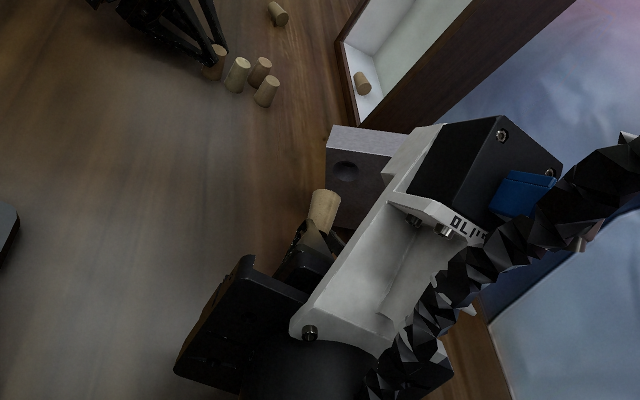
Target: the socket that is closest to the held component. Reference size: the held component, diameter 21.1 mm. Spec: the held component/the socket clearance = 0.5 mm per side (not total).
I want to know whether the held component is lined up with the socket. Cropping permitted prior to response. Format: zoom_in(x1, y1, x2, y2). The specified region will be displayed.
zoom_in(260, 100, 400, 240)
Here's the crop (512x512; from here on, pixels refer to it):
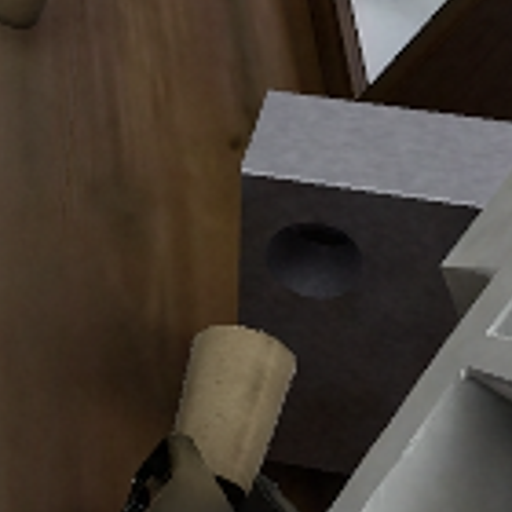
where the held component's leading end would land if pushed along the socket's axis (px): (276, 243)
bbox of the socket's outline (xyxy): [265, 222, 364, 297]
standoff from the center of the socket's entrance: 33.7 mm
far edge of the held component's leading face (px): (238, 379)
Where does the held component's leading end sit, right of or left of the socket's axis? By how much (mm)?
left, 9.0 mm
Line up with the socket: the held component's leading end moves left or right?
right
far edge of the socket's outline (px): (304, 295)
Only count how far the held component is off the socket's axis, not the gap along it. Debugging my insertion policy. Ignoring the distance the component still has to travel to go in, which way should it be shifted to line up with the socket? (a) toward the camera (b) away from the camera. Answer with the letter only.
b
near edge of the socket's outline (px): (325, 224)
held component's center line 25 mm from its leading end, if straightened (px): (216, 451)
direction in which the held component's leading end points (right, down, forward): [0.25, -0.84, 0.48]
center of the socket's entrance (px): (314, 261)
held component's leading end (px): (244, 354)
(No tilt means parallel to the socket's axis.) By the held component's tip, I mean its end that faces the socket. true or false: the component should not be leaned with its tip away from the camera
false
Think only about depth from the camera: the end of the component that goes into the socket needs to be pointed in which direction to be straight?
Away from the camera
